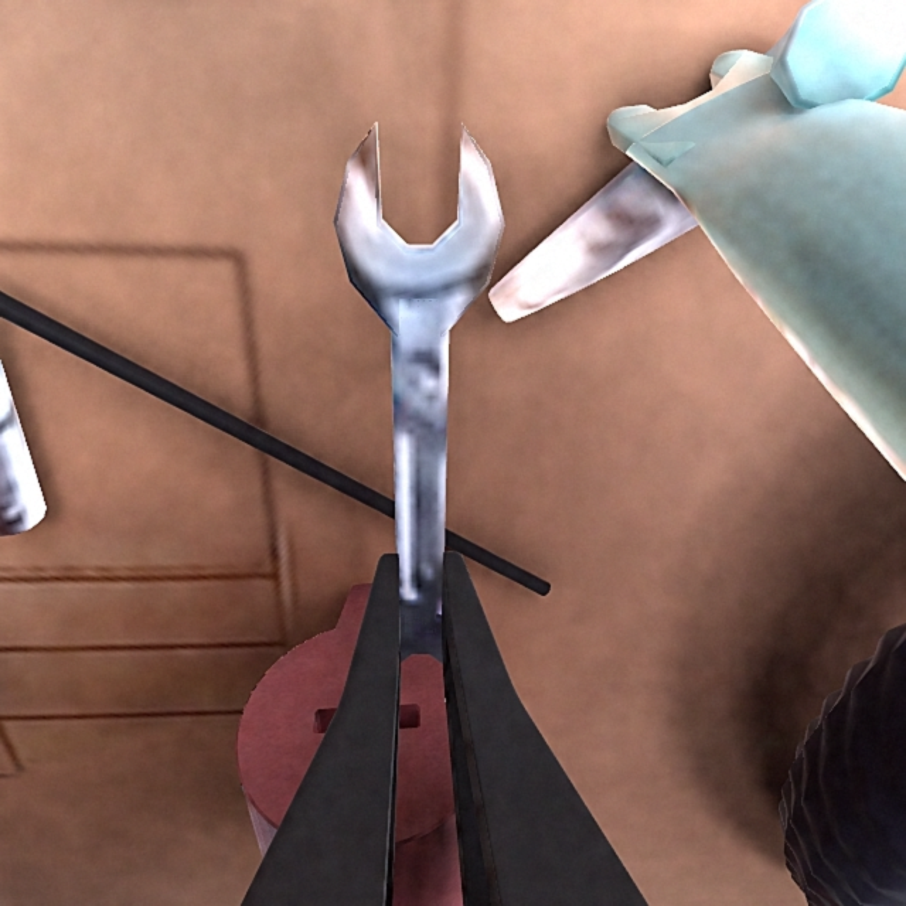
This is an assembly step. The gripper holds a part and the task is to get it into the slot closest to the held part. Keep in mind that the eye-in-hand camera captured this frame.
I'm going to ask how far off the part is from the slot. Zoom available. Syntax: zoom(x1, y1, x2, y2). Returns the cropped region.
zoom(170, 350, 650, 830)
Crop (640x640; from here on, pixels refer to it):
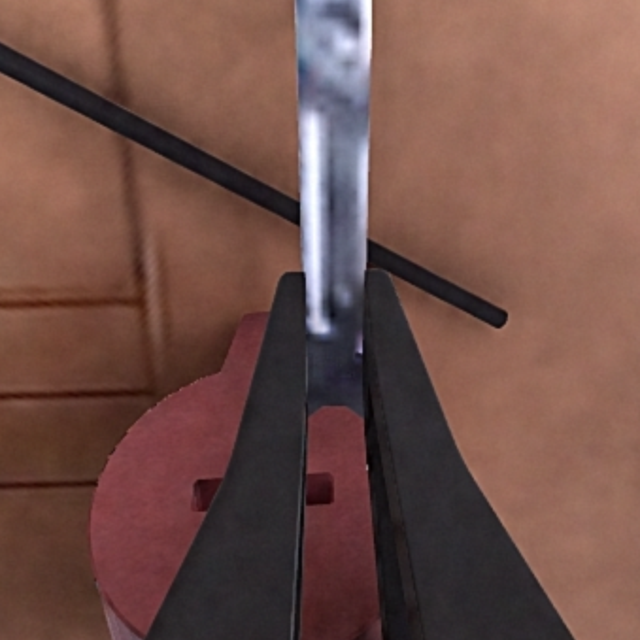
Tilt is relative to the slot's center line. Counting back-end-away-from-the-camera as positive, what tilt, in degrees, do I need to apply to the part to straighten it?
-2.5 degrees
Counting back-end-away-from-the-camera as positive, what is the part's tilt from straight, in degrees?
2.5 degrees
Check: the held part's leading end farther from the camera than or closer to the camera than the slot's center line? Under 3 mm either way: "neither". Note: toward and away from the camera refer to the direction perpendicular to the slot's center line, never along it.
closer
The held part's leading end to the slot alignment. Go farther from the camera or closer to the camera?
farther
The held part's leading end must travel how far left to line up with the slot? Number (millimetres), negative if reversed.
12.2
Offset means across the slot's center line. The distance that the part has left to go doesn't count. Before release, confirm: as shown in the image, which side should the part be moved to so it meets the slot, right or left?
Left
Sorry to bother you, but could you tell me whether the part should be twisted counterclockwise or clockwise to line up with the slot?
Counterclockwise
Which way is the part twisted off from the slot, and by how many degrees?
Clockwise, 2.4°
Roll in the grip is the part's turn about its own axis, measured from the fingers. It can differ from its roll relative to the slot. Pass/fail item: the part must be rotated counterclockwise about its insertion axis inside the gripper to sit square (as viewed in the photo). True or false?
True
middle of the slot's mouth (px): (263, 491)
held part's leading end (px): (334, 462)
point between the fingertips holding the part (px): (333, 289)
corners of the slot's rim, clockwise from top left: (194, 479), (332, 472), (334, 504), (190, 512)
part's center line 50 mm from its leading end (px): (334, 215)
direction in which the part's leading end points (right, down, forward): [-0.02, 0.86, 0.52]
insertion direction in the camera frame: [-0.01, 0.83, 0.55]
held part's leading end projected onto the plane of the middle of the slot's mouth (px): (335, 504)
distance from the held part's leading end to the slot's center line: 12.8 mm
